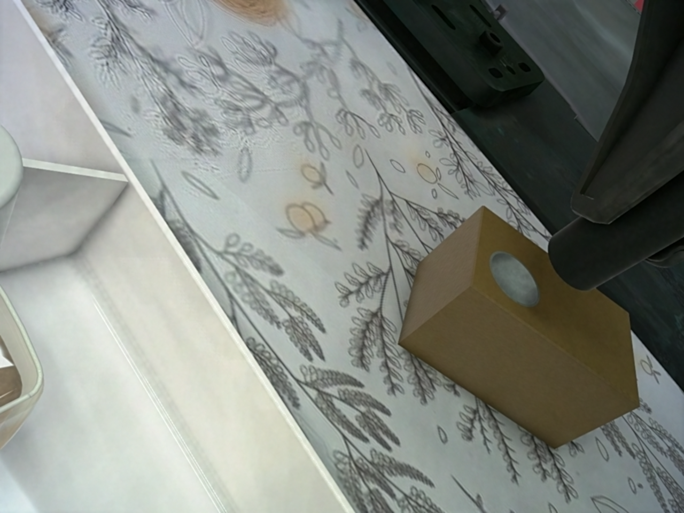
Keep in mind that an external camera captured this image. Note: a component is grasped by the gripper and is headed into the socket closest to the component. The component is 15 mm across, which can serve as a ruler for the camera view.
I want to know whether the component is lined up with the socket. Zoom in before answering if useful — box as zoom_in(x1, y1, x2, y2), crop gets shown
zoom_in(424, 120, 684, 380)
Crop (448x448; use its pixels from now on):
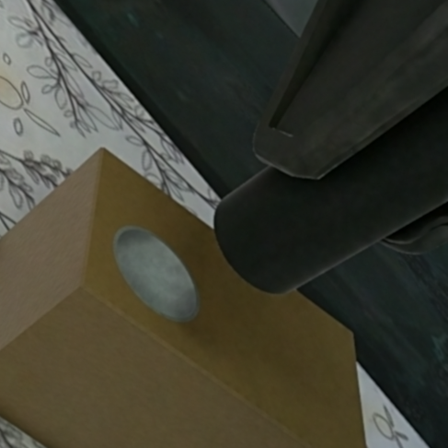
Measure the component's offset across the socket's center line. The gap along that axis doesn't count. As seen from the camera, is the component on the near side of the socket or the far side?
near
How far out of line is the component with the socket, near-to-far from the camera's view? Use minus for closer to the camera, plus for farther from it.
-7.3 mm
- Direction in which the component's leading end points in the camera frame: [-0.43, 0.46, 0.78]
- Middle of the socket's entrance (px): [156, 272]
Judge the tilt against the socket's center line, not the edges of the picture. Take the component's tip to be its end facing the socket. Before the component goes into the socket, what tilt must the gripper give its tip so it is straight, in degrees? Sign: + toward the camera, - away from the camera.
+12°
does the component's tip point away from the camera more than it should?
yes
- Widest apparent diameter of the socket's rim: 107 px
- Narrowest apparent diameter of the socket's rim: 53 px
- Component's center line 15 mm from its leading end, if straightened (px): [348, 177]
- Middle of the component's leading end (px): [257, 244]
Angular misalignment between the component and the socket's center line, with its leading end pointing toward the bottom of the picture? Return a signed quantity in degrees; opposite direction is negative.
-3
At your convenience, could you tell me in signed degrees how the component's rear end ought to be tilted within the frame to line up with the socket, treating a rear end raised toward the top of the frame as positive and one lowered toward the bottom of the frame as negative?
+3°
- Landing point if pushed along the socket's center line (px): [158, 315]
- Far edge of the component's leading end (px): [284, 223]
